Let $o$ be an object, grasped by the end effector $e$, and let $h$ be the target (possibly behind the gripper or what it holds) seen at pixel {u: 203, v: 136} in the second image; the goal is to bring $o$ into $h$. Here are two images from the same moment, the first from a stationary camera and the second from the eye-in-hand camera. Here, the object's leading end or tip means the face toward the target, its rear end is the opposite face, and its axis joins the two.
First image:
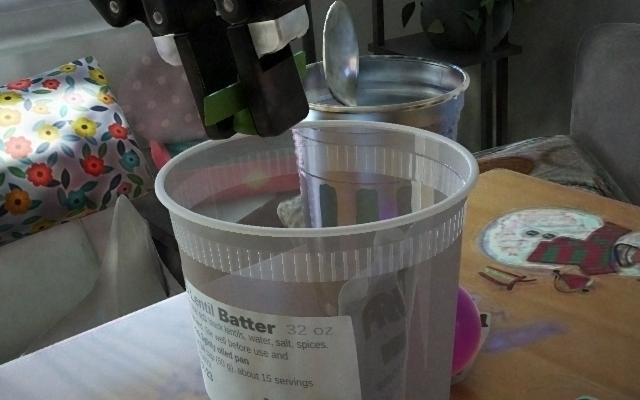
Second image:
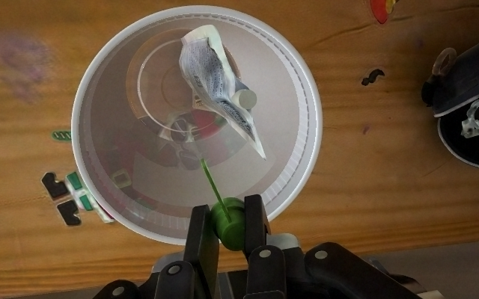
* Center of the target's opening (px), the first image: [316, 169]
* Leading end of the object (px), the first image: [260, 127]
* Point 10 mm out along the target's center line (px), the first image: [314, 143]
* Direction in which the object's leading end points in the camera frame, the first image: [0.04, 0.94, 0.34]
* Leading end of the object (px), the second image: [229, 216]
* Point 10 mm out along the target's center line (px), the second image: [205, 141]
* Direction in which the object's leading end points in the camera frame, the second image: [-0.16, -0.27, 0.95]
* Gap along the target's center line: 25.0 mm
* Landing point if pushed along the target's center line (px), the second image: [222, 194]
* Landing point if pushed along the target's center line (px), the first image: [265, 197]
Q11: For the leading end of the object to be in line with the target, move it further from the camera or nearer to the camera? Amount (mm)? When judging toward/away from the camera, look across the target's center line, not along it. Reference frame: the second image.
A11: 31.1 mm nearer
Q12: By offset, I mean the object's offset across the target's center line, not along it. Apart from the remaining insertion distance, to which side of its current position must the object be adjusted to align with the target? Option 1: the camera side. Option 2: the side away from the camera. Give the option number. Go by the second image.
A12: 1
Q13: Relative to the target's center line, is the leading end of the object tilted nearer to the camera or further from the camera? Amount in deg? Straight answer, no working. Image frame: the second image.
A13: 1° further
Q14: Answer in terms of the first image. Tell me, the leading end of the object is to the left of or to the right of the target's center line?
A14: Left
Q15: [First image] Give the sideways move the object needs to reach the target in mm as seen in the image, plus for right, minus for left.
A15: +18.3 mm
